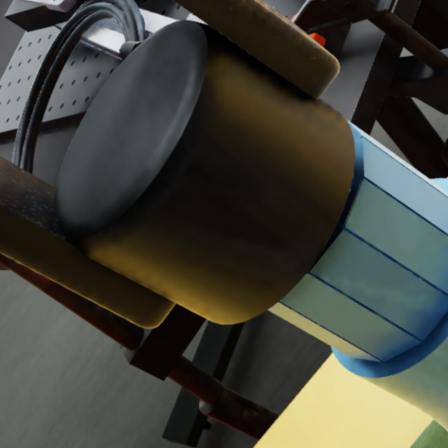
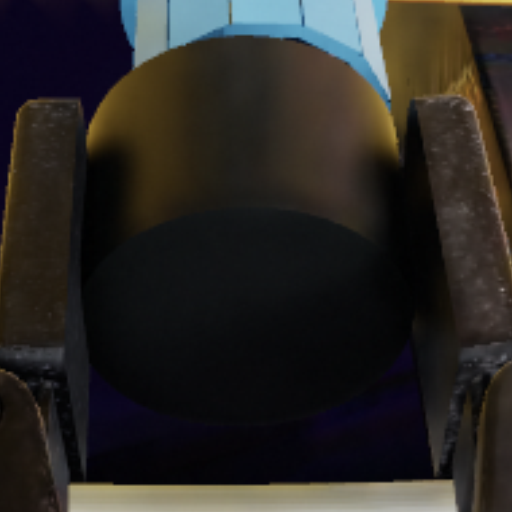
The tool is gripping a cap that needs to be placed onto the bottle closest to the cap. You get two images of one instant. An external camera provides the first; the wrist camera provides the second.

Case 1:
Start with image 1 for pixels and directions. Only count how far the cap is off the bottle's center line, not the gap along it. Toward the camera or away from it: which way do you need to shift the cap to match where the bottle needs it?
Away
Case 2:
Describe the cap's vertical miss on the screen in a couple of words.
Too far down
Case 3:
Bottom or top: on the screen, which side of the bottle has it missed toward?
bottom
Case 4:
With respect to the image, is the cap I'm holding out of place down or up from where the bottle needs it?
down
